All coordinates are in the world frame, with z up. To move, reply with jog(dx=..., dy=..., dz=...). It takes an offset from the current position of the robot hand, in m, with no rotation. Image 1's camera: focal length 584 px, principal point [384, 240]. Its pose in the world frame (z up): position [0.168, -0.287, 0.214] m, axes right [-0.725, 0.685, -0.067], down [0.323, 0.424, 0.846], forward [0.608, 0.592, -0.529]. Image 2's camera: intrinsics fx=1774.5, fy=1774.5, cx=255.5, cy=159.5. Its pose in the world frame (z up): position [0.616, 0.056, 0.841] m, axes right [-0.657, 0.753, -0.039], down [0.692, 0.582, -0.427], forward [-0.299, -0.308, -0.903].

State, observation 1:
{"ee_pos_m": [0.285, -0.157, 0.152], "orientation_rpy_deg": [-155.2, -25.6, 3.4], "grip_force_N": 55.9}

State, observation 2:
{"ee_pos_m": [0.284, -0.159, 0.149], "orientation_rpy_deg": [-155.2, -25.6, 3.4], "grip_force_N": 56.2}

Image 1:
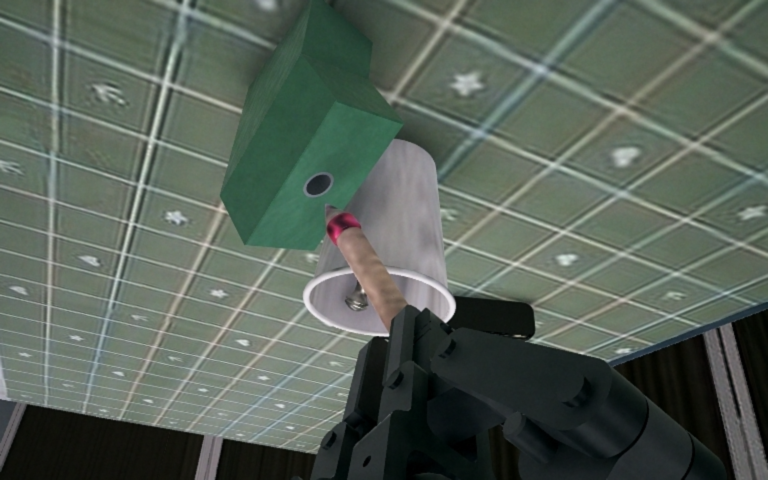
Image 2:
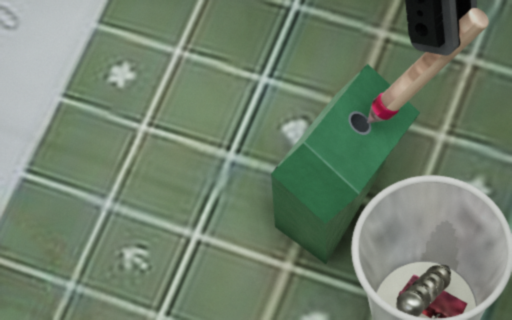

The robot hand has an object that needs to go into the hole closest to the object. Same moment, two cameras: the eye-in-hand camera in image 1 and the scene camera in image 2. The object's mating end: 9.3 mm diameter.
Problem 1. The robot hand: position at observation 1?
[0.285, -0.157, 0.152]
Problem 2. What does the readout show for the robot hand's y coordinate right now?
-0.159 m
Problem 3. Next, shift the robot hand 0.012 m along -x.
jog(dx=-0.012, dy=0.000, dz=0.000)
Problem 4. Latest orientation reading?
[-155.2, -25.6, 3.4]
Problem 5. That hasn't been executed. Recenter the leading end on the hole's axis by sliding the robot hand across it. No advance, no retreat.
jog(dx=-0.003, dy=-0.003, dz=-0.001)
